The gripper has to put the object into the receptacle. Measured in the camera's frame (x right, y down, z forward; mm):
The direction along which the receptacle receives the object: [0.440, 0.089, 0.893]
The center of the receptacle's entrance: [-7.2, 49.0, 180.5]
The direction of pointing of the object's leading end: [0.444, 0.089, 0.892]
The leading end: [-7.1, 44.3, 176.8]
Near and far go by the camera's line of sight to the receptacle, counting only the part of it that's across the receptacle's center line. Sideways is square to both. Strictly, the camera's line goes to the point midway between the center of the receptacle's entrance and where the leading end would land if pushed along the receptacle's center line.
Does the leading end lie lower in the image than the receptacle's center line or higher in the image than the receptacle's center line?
higher

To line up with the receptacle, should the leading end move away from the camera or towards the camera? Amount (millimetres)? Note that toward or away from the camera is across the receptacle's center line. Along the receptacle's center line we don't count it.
away, 3.2 mm

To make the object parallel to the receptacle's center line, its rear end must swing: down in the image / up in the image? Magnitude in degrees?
0 deg
